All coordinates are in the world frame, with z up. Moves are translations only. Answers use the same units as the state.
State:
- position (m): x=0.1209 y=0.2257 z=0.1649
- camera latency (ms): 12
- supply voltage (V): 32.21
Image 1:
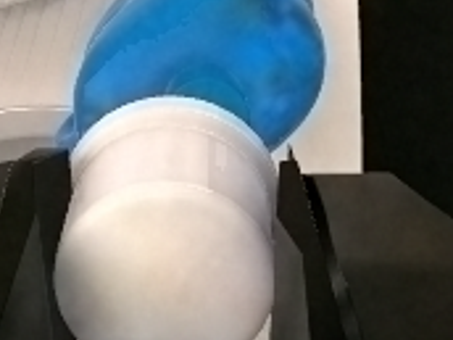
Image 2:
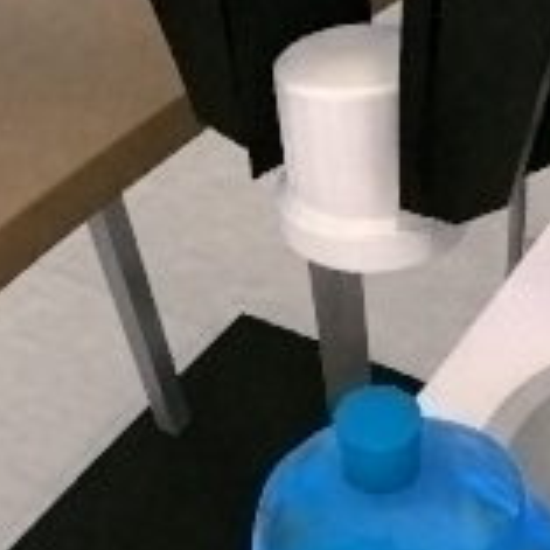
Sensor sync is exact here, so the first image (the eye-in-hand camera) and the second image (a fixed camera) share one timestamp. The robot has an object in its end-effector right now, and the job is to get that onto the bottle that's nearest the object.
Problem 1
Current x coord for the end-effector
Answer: 0.1209 m
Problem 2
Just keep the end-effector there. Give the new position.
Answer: x=0.1209 y=0.2257 z=0.1649
